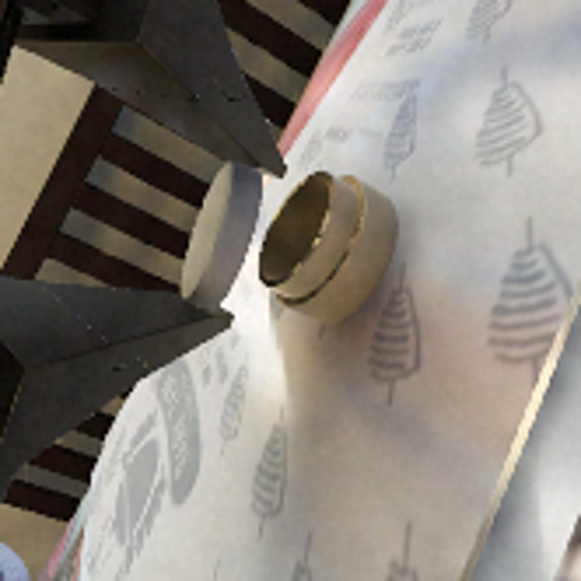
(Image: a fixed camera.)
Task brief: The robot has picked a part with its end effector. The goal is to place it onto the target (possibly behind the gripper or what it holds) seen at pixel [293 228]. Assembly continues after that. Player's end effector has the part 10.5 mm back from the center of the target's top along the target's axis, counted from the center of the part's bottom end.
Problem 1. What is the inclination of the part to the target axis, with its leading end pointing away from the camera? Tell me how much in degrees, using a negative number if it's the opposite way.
-6
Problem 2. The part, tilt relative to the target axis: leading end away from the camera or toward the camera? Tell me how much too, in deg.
toward, 6°
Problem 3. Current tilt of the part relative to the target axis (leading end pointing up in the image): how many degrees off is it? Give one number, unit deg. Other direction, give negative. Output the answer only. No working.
8
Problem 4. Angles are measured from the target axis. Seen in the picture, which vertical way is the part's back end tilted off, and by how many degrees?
Down, 8°
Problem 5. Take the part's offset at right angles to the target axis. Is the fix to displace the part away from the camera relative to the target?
No
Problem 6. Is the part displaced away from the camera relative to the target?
Yes
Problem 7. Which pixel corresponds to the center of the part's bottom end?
(233, 239)
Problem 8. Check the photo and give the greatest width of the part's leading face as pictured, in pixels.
148 px
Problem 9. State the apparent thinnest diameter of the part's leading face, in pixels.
31 px
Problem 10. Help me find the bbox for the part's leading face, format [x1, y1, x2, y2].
[207, 170, 263, 310]
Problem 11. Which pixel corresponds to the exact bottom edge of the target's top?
(263, 285)
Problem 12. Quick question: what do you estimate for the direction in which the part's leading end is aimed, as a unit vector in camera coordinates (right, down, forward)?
[0.93, 0.32, 0.18]
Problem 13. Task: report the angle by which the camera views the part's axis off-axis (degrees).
78°
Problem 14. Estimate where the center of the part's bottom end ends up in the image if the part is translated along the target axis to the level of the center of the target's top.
(266, 256)
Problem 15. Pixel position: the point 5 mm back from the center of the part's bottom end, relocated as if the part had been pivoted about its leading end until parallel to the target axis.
(218, 231)
